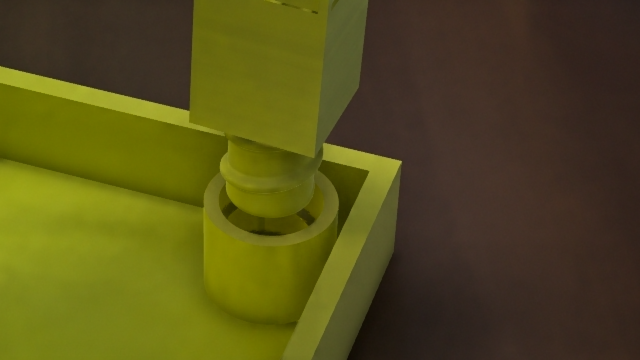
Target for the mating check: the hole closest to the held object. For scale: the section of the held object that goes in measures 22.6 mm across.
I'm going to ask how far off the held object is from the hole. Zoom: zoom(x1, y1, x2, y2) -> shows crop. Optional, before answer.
zoom(150, 0, 470, 320)
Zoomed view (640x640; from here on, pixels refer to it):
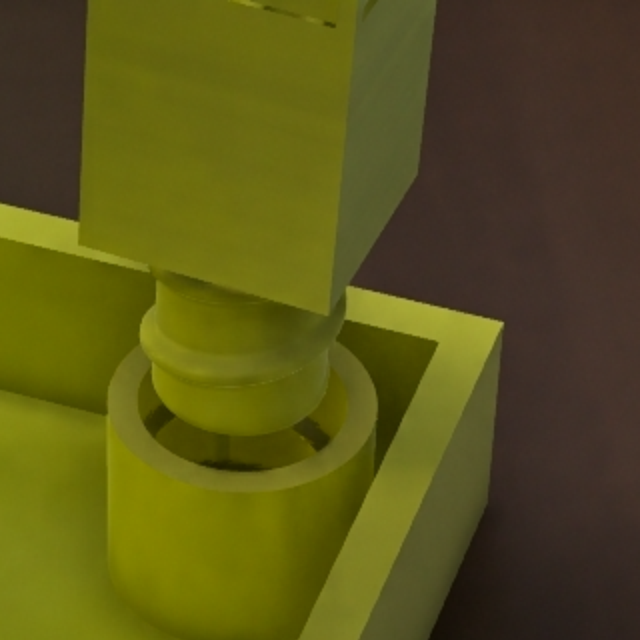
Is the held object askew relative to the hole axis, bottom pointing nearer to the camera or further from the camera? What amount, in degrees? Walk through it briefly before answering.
If it were straight, the held object would be seen about 49° from end-on
It's seen about 51° from end-on
Its top leans 51 - 49 = 2° further from the camera, so its bottom points nearer to the camera
So: Nearer, 2°
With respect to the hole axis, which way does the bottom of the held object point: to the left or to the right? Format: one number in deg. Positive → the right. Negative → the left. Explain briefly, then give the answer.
Bottom at (239, 383)
50 mm back along its center line: (266, 25)
If it were straight, that would be at (249, 35)
The difference has a component of 16.7 px to the right
At about 9.2 px/mm, that's 16.7 / 9.2 = 1.8 mm
Its top leans asin(1.8 / 50) = 2° that way, so its bottom points to the left
So: -2
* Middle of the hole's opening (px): (242, 401)
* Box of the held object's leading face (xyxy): [152, 330, 327, 438]
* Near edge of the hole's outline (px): (240, 472)
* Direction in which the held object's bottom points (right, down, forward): [-0.08, 0.78, 0.62]
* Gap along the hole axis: 3.0 mm
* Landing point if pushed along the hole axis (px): (239, 402)
